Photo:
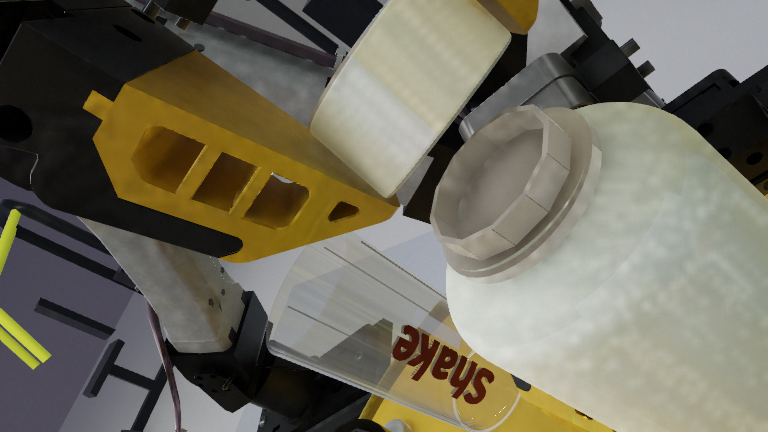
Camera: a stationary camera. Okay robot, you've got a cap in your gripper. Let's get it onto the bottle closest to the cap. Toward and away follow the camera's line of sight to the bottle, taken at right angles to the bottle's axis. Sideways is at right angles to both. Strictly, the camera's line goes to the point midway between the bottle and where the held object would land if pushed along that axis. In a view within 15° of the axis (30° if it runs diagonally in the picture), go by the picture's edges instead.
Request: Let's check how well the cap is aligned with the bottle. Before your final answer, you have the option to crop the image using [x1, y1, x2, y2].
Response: [260, 0, 620, 360]
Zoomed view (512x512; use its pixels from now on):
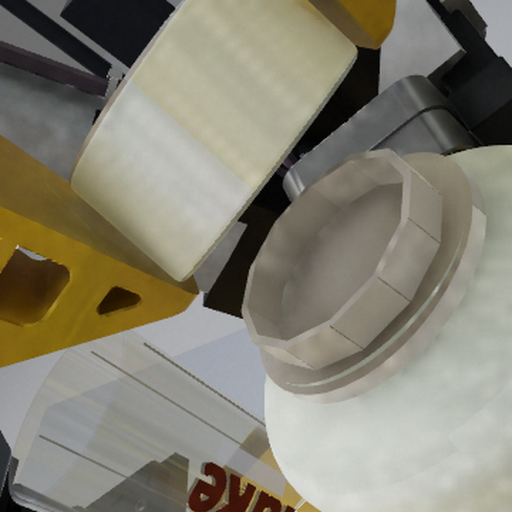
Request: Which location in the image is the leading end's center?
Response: [269, 173]
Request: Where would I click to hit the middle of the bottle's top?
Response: [318, 248]
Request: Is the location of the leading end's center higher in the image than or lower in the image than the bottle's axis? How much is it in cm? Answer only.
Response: 0.47 cm higher
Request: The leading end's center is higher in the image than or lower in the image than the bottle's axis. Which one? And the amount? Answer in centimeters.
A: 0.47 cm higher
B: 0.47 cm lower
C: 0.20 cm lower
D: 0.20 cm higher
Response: A
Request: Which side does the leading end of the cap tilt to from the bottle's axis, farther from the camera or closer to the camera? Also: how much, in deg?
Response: 21° closer
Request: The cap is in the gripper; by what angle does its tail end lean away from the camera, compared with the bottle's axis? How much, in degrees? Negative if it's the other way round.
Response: 21
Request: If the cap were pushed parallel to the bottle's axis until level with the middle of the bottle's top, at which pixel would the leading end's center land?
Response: [324, 214]
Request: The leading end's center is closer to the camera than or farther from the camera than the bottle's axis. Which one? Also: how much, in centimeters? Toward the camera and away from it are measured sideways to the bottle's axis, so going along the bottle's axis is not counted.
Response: 0.51 cm farther
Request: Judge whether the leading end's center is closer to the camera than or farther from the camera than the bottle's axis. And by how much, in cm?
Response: 0.51 cm farther
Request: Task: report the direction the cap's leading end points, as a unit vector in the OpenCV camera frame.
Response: [0.79, 0.61, 0.05]
